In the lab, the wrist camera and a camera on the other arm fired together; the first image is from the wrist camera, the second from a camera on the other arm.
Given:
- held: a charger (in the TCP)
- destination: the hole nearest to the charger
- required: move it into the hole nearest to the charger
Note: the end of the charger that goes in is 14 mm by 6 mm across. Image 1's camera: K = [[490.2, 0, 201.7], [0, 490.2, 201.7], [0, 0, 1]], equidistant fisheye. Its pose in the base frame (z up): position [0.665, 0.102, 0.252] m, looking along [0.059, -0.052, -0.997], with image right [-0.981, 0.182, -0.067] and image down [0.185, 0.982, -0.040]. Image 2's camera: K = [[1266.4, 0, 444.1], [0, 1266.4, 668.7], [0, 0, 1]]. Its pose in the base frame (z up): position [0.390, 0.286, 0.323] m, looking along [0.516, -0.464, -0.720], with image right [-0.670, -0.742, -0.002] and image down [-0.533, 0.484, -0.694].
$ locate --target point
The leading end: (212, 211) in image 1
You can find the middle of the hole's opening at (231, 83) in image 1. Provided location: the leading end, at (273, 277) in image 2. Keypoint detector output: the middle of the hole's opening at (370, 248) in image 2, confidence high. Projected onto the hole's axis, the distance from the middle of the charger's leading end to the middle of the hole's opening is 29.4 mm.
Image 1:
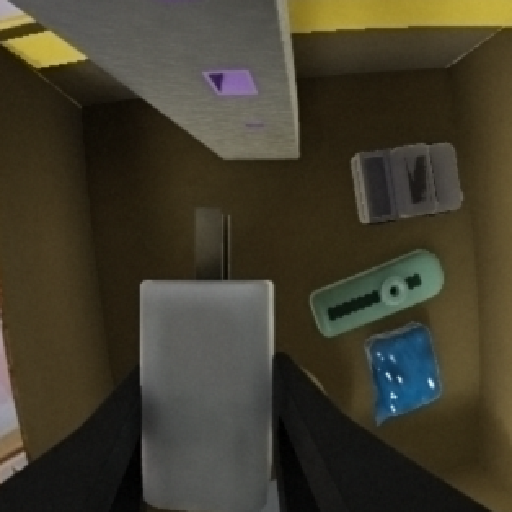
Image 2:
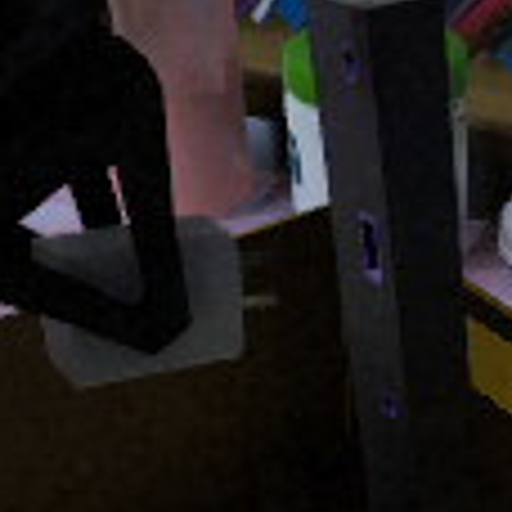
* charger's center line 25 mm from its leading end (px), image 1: (213, 321)
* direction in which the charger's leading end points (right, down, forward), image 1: [0.00, -0.99, 0.17]
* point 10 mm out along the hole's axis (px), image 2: (340, 257)
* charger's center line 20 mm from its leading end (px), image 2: (209, 288)
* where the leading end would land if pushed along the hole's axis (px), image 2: (364, 250)
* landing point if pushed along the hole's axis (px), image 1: (214, 86)

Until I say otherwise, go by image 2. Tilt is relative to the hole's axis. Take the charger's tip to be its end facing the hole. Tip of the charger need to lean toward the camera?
Yes

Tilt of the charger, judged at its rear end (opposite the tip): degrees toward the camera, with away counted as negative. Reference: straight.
5°

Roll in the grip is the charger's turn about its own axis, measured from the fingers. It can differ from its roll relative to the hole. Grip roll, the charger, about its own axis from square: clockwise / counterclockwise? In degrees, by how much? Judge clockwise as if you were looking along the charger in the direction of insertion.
9 degrees counterclockwise

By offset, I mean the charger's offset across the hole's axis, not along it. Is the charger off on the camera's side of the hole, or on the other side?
the other side

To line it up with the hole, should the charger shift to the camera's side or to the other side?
the camera's side

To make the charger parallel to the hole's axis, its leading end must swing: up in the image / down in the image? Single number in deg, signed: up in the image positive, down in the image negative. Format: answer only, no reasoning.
+6

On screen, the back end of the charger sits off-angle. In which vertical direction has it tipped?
Up
